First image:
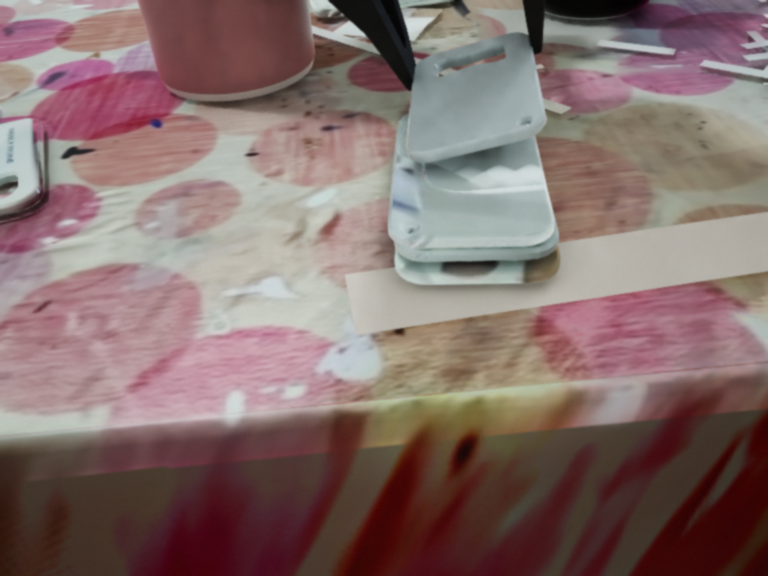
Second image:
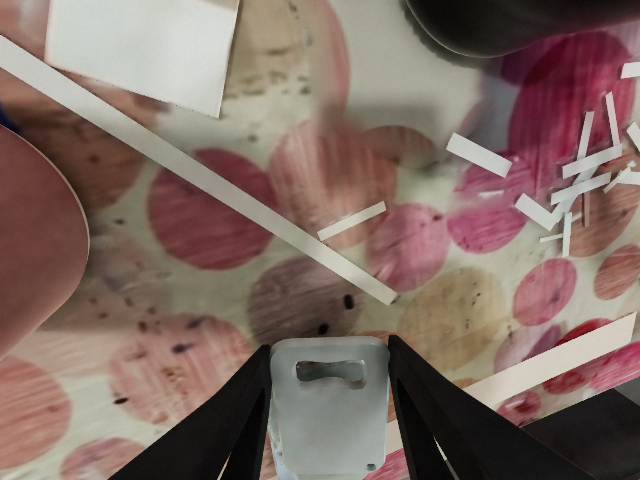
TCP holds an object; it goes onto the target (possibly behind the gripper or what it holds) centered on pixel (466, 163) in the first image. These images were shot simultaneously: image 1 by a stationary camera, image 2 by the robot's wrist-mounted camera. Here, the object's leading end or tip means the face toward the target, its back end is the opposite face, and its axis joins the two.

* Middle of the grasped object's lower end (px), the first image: (474, 97)
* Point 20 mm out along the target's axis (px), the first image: (467, 107)
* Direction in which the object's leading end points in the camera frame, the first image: [0.31, 0.72, 0.62]
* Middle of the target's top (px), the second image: (323, 438)
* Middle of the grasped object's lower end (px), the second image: (331, 407)
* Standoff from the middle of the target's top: 9.0 mm
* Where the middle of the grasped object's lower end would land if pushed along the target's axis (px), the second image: (326, 390)
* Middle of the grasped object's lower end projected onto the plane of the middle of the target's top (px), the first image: (473, 121)
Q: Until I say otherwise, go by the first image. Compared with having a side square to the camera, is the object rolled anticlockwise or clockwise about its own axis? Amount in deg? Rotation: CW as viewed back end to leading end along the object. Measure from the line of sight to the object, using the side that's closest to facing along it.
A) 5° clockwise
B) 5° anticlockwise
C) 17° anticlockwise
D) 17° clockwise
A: A
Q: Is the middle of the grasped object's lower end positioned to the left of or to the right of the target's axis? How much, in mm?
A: Right, 2.3 mm
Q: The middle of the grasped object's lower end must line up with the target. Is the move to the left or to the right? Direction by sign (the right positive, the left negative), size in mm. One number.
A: -2.3
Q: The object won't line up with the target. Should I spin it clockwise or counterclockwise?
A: Spin it 2° counterclockwise.
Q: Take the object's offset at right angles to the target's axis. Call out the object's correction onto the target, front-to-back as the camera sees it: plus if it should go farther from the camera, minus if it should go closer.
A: -29.9 mm
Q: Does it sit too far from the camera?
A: Yes.
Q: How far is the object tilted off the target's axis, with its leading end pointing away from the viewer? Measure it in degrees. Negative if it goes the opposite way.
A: +2
